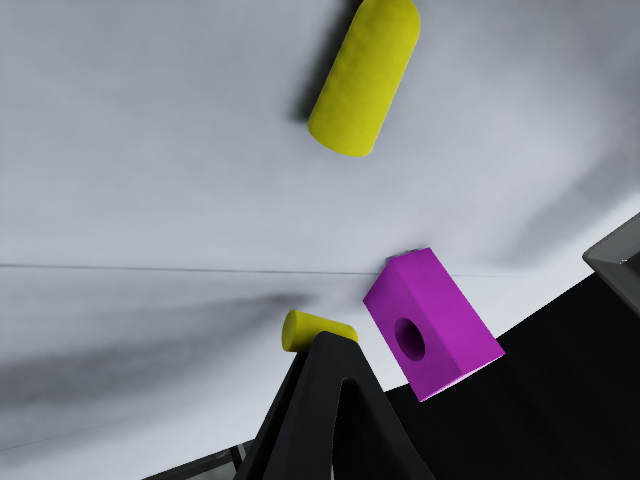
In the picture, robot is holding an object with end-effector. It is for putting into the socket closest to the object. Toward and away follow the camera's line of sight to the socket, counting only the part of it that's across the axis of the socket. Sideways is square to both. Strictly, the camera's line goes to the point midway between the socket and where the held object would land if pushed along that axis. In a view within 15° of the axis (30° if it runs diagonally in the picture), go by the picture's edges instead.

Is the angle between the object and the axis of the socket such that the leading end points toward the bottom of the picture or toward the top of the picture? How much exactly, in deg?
26.4° down

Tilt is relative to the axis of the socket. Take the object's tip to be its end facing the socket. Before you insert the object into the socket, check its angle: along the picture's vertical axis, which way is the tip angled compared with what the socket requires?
Down
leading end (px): x=356, y=342
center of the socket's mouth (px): x=409, y=339
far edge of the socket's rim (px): x=397, y=343
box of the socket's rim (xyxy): [394, 317, 425, 361]
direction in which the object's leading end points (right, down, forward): [0.90, 0.25, 0.36]
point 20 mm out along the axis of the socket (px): x=363, y=358
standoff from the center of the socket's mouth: 21 mm
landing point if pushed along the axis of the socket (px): x=405, y=322
